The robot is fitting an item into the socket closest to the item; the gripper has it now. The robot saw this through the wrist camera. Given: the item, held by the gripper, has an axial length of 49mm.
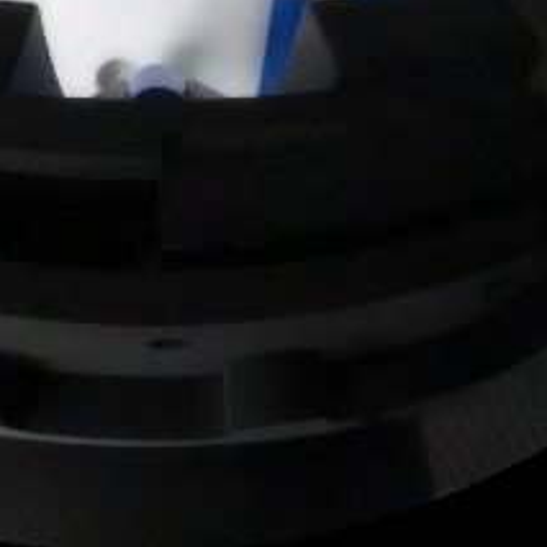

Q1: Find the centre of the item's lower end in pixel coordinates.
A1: [155, 86]
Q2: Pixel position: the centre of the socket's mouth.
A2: [120, 80]
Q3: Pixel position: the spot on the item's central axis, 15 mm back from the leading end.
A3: [156, 94]
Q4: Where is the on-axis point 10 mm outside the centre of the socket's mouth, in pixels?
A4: [120, 85]
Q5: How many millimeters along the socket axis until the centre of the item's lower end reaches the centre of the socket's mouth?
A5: Can't tell exactly from nearly end-on: probably 0 to 17 mm. A look from the side would help.
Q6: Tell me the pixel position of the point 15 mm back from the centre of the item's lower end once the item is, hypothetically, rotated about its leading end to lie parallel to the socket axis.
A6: [159, 95]
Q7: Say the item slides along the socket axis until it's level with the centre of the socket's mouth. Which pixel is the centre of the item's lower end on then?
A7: [153, 81]
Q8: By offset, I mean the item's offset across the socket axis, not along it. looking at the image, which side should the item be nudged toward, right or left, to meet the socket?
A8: left
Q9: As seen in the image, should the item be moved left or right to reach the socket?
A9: Left
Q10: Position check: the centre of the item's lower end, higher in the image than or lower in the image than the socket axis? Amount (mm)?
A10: 0.2 mm lower
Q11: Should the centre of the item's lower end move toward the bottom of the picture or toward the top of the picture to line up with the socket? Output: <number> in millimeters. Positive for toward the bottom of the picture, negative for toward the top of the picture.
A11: -0.2
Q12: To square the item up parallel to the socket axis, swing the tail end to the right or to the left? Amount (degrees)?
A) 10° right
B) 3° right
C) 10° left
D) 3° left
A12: B
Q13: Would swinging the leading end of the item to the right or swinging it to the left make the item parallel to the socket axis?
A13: left
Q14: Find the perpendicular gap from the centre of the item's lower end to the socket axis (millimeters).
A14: 11.2
